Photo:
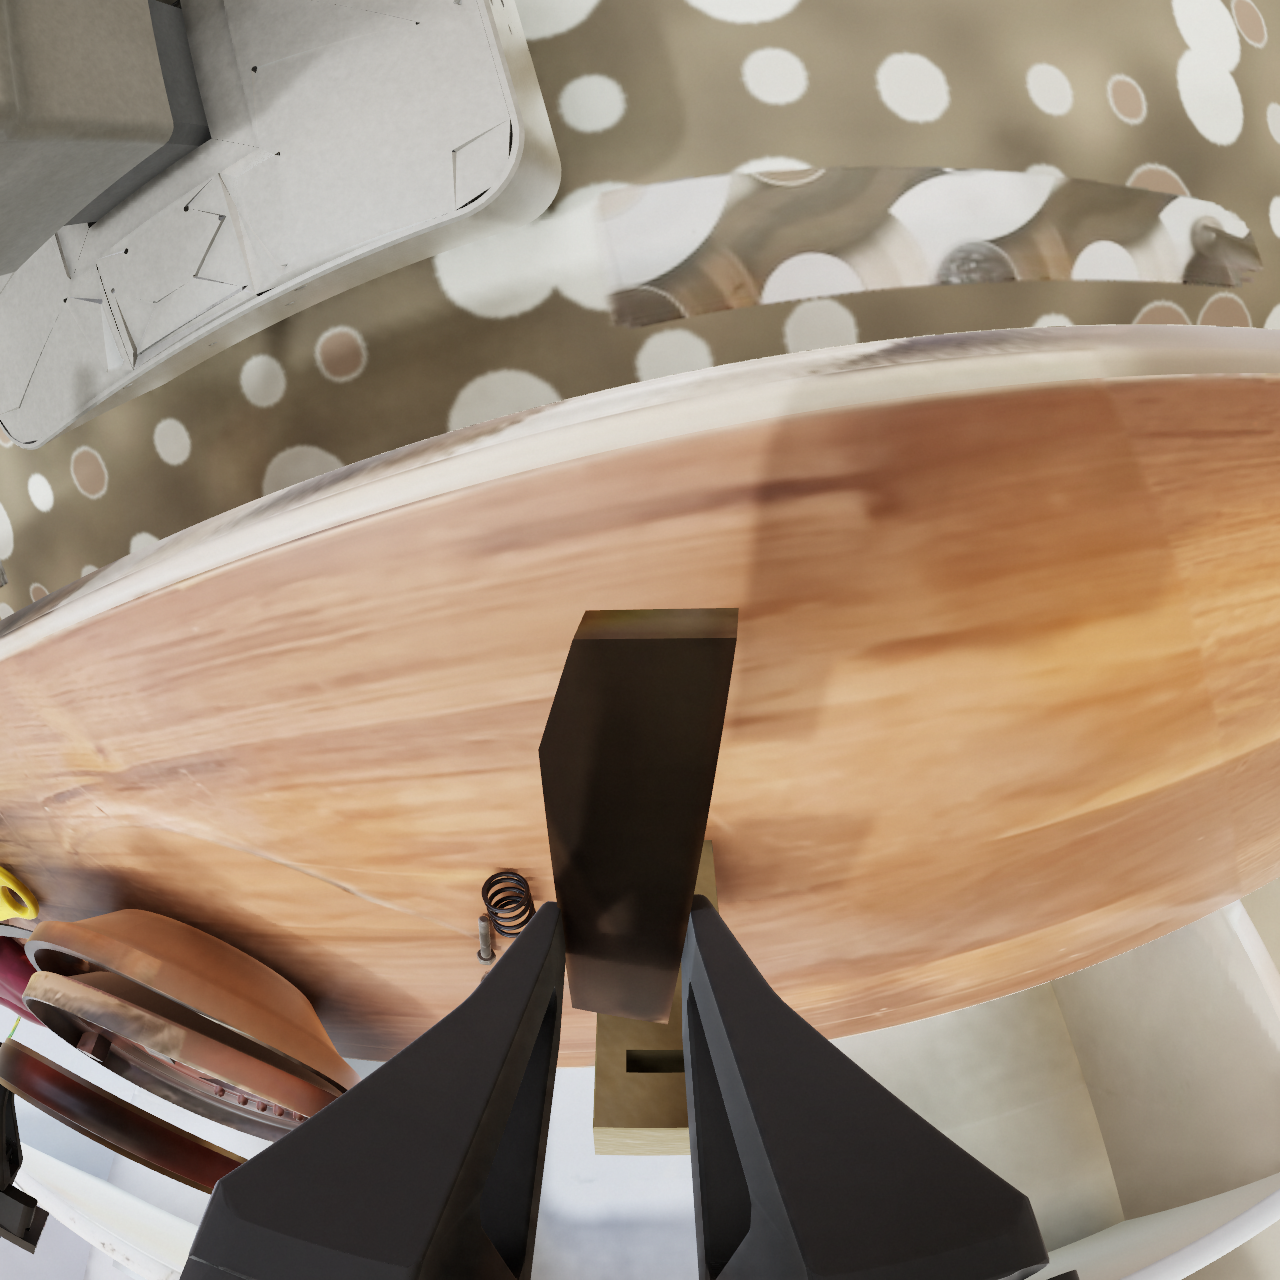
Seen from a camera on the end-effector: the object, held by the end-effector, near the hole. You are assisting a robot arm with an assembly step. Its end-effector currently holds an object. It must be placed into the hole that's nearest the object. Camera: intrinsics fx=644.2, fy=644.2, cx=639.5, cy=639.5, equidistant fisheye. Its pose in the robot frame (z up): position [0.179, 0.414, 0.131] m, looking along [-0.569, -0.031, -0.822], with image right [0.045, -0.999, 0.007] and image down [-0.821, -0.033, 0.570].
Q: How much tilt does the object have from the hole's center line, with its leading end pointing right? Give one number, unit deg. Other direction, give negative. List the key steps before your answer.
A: Leading end at (622, 1005)
50 mm back along its center line: (627, 880)
If it were straight, that would be at (629, 883)
The difference has a component of 3.3 px left
At about 6.41 px/mm, that's 3.3 / 6.41 = 0.5 mm
Its rear end leans asin(0.5 / 50) = 1° that way, so its leading end points right
Final answer: 1
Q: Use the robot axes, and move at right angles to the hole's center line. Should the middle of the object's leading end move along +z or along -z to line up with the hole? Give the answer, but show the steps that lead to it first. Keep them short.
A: Move right ≈ 12.9 mm, along [0.00, -0.99, 0.16]
Move to the far side ≈ -0.2 mm, along [0.00, -0.16, -0.99]
z: 12.9 × 0.16 + -0.2 × -0.99 = 2.3 mm
Final answer: +z
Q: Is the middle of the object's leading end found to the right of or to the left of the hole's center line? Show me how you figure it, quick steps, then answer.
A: Leading end at (622, 1005), hole at (668, 1061)
Gap along the axis ≈ 34.4 mm
Pushed straight in, it lands at (619, 1053)
Its miss has a component of 49.8 px left
Scale that way ≈ 3.86 px/mm
Offset = 49.8 / 3.86 = 12.9 mm
Final answer: left
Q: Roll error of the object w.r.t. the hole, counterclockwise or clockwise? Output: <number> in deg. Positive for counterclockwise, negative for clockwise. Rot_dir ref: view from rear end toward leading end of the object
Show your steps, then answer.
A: Across its leading end, its midline runs from (575, 997) to (669, 1012)
Matched to the hole, that would run from (574, 1003) to (670, 1005)
So it's rolled about 9° clockwise
Final answer: -9
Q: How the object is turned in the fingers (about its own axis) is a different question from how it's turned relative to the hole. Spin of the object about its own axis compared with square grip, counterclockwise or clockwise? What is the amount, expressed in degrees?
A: clockwise, 8°
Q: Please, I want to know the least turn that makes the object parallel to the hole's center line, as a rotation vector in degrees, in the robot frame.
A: [0, -1, 0]
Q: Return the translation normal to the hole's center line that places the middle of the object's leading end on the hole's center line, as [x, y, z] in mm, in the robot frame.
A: [0.0, -12.7, 2.2]
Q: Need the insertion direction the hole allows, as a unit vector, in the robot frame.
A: [-1.00, 0.00, 0.00]
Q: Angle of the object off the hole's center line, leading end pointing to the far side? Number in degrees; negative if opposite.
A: -1
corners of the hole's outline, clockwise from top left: (626, 1049), (709, 1049), (710, 1071), (626, 1072)
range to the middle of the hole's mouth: 17.9 cm
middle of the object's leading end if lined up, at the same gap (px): (681, 1014)
